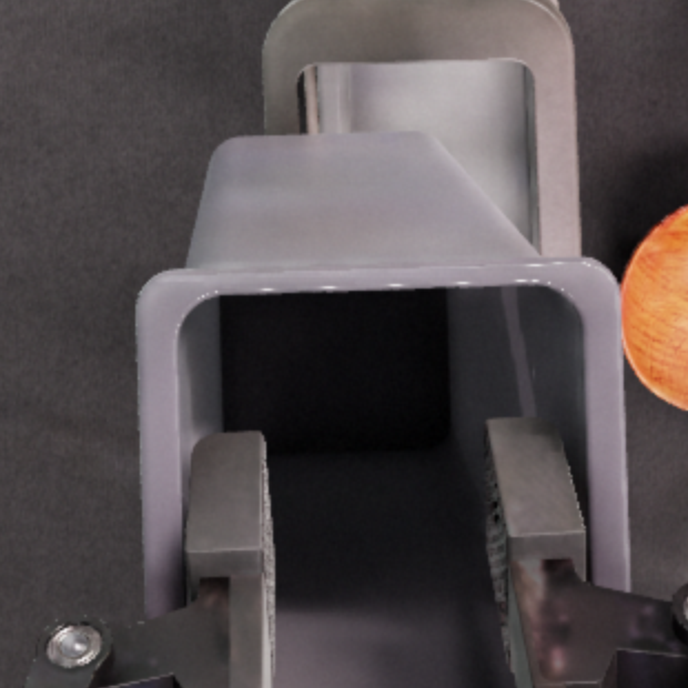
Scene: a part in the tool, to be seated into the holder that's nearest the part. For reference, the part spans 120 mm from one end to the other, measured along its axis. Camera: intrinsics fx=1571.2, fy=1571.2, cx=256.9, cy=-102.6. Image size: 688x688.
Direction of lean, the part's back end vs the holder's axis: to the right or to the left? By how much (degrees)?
right, 7 deg

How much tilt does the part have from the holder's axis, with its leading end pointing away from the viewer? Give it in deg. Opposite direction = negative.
+5

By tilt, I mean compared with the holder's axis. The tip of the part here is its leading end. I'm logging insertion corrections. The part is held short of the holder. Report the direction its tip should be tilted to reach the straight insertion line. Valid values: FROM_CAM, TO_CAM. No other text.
TO_CAM

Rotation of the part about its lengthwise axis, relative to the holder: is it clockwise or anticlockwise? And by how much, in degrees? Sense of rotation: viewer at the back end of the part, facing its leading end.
0 deg

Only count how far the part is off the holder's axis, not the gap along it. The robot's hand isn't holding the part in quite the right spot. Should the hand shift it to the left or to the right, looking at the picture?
It should shift it to the right.

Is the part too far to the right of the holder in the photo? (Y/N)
N

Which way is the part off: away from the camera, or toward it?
away

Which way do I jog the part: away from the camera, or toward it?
toward

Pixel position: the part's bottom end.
[332, 293]

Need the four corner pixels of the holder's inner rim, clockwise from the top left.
[294, 64], [534, 59], [546, 382], [307, 381]

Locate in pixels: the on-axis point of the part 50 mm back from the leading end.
[348, 374]

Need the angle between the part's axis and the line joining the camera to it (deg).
14 deg

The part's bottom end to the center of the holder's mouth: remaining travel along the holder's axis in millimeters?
Can't tell exactly from nearly end-on: roughly 9 to 41 mm. A side view would help.

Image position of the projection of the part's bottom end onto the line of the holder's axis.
[415, 250]

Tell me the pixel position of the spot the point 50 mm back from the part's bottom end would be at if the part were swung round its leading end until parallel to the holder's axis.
[301, 390]
